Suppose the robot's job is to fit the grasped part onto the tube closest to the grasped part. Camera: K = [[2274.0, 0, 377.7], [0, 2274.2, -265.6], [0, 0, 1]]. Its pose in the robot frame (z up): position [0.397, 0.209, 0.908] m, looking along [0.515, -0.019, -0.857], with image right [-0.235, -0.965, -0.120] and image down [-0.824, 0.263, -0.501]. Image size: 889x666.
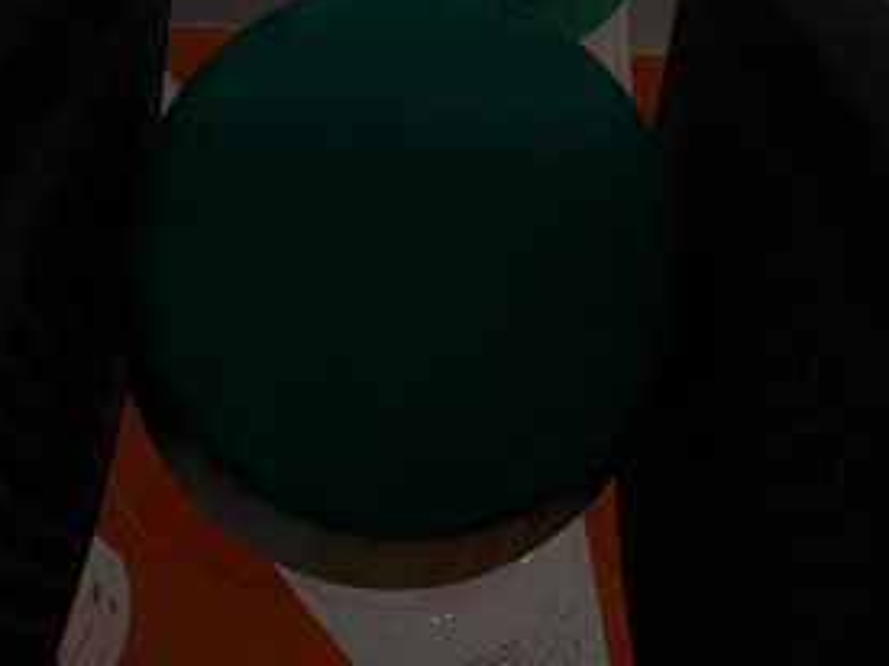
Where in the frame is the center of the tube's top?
[403, 452]
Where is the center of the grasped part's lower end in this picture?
[391, 303]
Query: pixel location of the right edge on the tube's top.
[570, 448]
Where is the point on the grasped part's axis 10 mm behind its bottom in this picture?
[405, 248]
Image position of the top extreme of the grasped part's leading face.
[392, 42]
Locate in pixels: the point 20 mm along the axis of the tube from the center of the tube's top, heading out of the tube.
[351, 343]
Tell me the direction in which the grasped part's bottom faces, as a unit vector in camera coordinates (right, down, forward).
[-0.04, 0.42, 0.91]
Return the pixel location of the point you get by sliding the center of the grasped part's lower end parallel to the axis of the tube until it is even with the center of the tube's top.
[453, 458]
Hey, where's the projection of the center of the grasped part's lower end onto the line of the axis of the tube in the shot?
[328, 296]
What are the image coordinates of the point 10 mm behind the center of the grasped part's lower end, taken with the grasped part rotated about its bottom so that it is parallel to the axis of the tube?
[359, 223]
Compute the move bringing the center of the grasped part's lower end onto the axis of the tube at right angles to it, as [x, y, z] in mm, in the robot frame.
[0.9, 2.4, 0.0]
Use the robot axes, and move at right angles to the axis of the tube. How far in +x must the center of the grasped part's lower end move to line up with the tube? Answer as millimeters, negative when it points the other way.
1
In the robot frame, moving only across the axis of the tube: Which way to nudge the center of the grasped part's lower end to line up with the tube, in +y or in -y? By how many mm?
+y, 2 mm
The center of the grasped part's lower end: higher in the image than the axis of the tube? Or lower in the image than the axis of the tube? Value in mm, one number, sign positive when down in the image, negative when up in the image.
0
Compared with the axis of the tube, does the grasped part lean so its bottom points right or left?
Left
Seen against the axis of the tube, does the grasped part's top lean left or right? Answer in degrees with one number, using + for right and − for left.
9
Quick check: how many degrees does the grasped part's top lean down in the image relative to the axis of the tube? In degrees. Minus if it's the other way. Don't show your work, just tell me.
5
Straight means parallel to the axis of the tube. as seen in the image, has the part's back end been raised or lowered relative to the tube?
it's been lowered.
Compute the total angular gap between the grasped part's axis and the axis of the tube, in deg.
11°
